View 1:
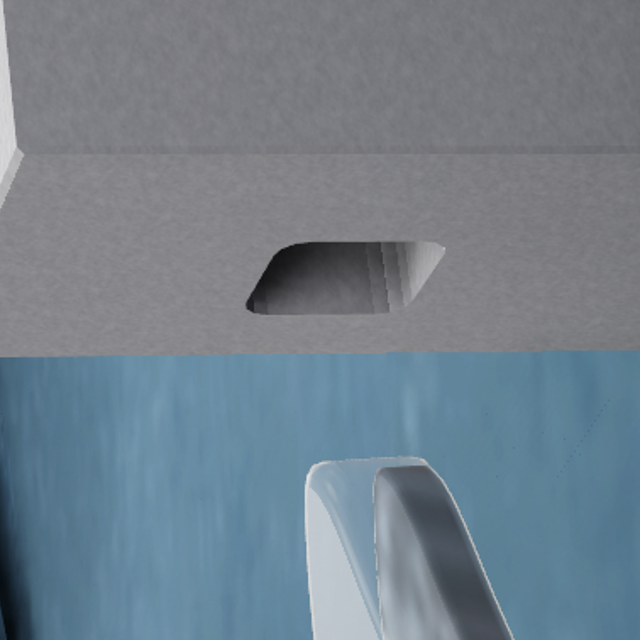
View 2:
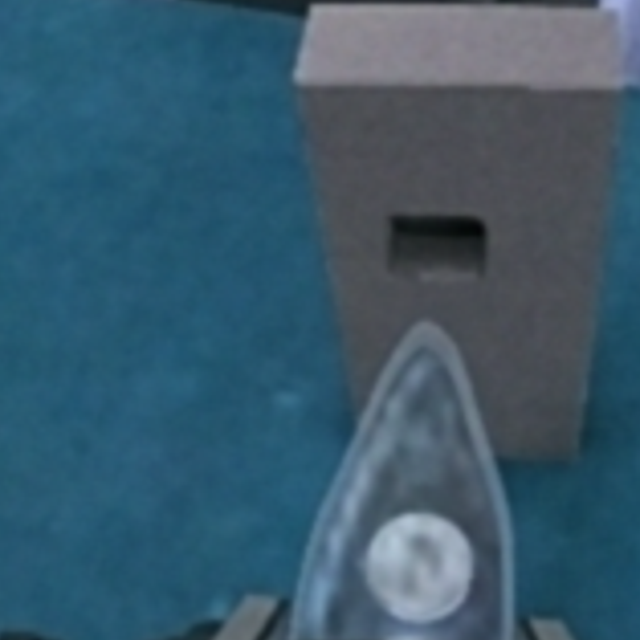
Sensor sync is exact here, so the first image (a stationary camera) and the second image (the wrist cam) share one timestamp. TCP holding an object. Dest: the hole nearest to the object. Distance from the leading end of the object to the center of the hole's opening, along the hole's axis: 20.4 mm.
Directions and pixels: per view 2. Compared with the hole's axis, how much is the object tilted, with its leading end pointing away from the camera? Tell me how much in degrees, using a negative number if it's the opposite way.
-5.0
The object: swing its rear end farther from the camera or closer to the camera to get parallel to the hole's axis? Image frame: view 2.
closer
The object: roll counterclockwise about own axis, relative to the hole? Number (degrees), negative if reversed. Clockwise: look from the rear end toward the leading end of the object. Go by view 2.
-5.9
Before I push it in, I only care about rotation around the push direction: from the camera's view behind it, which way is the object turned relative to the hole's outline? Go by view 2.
Clockwise
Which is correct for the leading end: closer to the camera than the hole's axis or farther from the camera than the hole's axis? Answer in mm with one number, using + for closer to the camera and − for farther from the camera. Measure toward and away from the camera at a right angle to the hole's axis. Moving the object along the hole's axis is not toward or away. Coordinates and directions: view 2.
+0.3
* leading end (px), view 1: [364, 456]
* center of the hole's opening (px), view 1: [344, 278]
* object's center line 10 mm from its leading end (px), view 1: [383, 545]
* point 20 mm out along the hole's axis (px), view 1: [366, 453]
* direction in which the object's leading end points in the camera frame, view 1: [-0.17, -0.91, 0.38]
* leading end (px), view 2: [426, 335]
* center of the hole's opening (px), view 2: [435, 248]
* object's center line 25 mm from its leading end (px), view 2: [415, 464]
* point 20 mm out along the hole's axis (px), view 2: [426, 334]
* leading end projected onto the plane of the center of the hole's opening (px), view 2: [434, 247]
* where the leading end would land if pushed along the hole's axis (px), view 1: [341, 278]
